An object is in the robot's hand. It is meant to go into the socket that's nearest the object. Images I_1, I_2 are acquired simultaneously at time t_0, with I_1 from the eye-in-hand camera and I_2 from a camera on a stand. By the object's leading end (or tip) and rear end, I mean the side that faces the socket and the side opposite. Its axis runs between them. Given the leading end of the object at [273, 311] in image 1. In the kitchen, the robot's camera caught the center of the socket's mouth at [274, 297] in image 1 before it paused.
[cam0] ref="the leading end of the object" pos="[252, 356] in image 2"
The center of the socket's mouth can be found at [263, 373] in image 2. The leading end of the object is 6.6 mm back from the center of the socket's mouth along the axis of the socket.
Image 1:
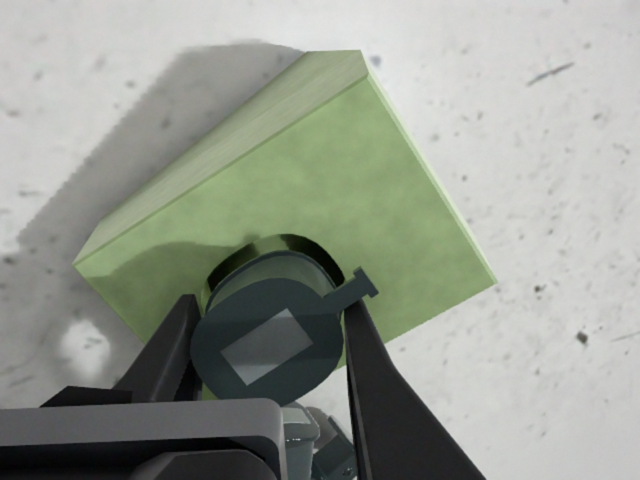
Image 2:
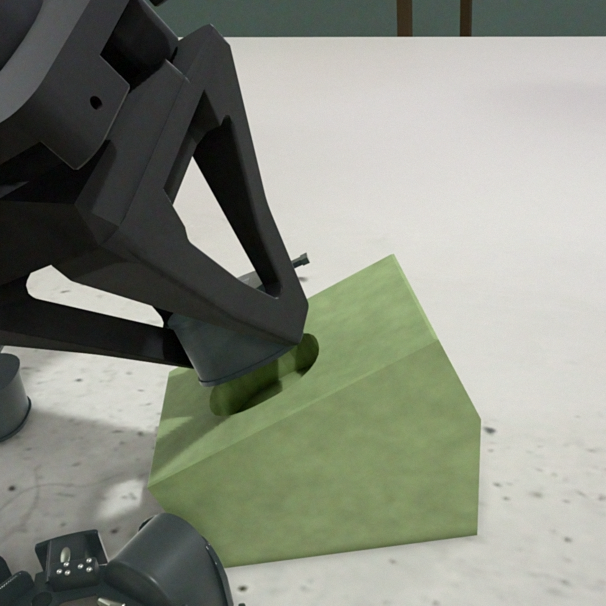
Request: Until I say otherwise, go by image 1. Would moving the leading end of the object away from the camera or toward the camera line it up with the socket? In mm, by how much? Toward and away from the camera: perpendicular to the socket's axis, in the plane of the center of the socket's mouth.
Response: Toward, 0.1 mm
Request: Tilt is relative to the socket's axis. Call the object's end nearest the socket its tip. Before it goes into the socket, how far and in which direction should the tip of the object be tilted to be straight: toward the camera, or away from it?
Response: 9° toward the camera
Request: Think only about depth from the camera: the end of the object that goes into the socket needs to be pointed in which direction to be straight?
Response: Toward the camera
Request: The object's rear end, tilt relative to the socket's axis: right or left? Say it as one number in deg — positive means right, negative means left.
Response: -3
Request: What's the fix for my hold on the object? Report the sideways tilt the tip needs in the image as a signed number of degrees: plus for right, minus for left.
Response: -3°
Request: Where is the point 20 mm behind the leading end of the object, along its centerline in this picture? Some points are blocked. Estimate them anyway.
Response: [266, 346]
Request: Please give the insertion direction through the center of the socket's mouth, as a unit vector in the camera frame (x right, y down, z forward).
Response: [-0.02, -0.43, 0.90]
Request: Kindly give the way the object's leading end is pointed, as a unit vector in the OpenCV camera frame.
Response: [0.01, -0.28, 0.96]
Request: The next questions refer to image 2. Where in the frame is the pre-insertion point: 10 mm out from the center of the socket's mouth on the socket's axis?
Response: [246, 346]
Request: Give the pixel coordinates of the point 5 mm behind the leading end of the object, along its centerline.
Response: [244, 341]
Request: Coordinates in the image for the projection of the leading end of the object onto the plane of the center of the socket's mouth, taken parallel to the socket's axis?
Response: [263, 373]
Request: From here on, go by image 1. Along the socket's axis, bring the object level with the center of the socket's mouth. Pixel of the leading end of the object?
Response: [274, 298]
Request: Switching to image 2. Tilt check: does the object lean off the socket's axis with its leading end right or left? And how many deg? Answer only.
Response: Left, 6°
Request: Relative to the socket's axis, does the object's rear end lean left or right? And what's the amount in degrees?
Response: Right, 6°
